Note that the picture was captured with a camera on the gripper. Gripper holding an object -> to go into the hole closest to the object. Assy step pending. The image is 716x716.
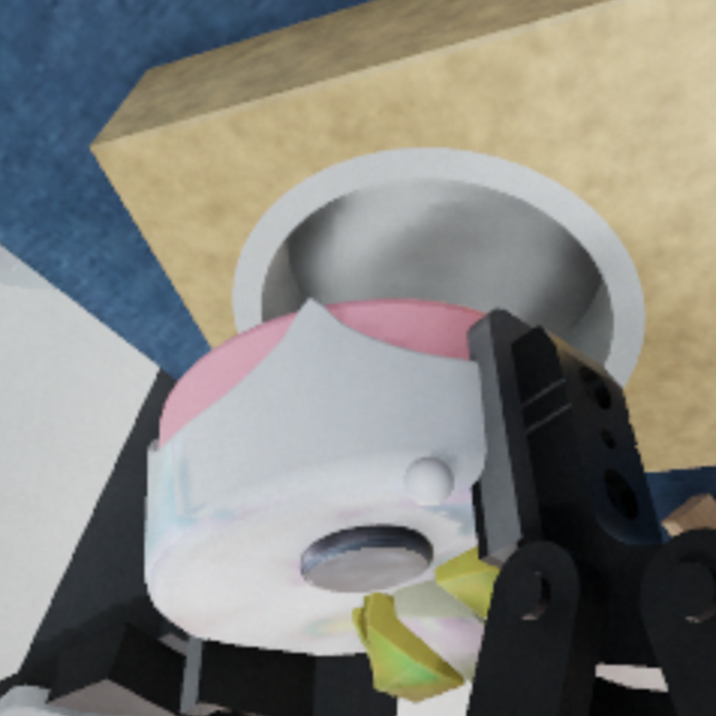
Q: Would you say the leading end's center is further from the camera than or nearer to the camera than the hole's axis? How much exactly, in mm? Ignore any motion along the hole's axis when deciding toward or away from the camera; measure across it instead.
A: Nearer, 6.8 mm
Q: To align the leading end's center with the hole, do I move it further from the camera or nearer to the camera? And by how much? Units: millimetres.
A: Further, 6.8 mm
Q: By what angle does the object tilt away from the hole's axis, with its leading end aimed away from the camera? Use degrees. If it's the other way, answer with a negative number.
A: -11
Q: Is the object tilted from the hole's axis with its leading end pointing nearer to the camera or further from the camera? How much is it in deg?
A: Nearer, 11°
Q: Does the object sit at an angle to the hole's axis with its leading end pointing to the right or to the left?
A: Left
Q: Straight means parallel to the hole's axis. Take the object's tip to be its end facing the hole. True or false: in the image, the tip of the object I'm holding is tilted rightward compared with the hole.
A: False
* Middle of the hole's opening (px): [432, 333]
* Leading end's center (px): [363, 420]
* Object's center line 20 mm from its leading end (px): [377, 526]
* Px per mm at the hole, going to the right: 4.9
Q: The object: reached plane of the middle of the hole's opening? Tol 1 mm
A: No
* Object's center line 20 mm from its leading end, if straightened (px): [344, 513]
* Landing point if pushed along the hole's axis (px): [387, 300]
